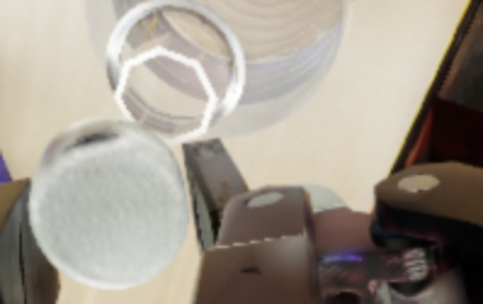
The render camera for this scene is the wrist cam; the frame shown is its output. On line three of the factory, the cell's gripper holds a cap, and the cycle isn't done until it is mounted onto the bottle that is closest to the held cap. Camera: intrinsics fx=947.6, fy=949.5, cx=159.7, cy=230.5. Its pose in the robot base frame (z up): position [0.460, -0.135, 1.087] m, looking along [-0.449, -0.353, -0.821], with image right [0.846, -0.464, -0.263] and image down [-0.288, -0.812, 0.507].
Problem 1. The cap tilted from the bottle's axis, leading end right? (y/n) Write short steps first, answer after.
Leading end at (109, 192)
10 mm back along its center line: (107, 210)
If it were straight, that would be at (90, 221)
The difference has a component of 16.2 px right
At about 5.97 px/mm, that's 16.2 / 5.97 = 2.7 mm
Its back end leans asin(2.7 / 10) = 16° that way, so its leading end points left
So: no
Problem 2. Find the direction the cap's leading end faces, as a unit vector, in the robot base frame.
[-0.34, -0.05, -0.94]
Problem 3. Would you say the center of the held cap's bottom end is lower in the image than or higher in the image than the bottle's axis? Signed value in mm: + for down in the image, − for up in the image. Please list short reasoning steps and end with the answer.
Leading end at (109, 192), bottle at (164, 97)
Gap along the axis ≈ 36.6 mm
Pushed straight on, it lands at (164, 106)
Its miss has a component of 8.4 px down in the image
Scale that way ≈ 4.59 px/mm
Offset = 8.4 / 4.59 = 1.8 mm
So: 1.8
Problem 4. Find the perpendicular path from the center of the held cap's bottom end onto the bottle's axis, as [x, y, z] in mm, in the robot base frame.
[0.9, 1.6, 0.0]
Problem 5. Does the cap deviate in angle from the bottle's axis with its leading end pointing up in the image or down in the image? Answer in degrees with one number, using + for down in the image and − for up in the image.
12
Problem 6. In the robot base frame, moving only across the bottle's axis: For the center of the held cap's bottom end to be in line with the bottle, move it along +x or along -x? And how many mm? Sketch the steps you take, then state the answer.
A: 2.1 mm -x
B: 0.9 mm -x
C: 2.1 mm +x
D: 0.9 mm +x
Move right ≈ 0.0 mm, along [0.88, -0.48, 0.00]
Move down in the image ≈ -1.8 mm, along [-0.48, -0.88, 0.00]
x: 0.0 × 0.88 + -1.8 × -0.48 = 0.9 mm
So: D
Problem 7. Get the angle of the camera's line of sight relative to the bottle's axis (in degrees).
28
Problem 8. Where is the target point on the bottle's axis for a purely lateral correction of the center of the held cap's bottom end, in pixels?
(109, 182)
